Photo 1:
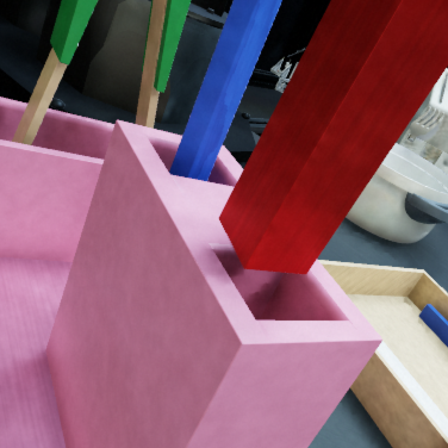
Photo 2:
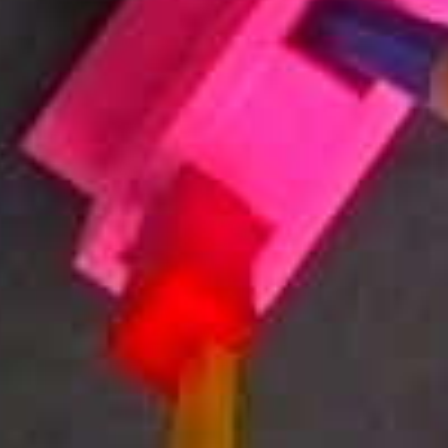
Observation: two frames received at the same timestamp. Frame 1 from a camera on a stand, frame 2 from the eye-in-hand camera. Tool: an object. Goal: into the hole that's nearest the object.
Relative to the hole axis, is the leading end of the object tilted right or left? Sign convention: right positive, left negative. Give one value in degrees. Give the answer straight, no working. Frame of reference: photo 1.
-4

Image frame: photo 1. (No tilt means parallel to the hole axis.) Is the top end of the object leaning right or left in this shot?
Right.

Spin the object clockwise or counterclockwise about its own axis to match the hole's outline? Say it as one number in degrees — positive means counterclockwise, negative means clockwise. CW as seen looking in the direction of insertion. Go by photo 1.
1

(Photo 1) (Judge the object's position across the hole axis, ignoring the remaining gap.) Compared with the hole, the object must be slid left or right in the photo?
Right

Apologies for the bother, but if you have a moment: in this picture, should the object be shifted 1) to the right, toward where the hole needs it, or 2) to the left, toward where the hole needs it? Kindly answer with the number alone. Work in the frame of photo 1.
1

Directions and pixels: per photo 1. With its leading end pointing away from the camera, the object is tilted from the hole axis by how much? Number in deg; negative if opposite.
4

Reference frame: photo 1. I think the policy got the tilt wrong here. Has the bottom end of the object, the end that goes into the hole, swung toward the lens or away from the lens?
away

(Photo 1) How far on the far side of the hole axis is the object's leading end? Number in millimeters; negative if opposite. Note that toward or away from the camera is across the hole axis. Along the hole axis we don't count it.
1

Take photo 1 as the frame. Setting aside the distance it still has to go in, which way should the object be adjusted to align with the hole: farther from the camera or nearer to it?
Nearer
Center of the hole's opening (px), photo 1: (278, 281)
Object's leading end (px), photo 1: (261, 246)
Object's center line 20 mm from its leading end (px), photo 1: (311, 164)
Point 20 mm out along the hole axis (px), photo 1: (324, 197)
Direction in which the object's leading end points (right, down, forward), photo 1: [-0.46, 0.73, 0.50]
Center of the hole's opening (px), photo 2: (197, 241)
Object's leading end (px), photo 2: (197, 214)
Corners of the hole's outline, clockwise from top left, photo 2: (183, 162), (277, 227), (210, 320), (116, 256)
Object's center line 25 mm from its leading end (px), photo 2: (191, 258)
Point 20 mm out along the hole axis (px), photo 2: (199, 269)
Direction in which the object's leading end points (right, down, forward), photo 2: [-0.03, -0.15, 0.99]
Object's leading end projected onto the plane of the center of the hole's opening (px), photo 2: (196, 209)
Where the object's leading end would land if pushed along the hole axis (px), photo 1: (253, 264)
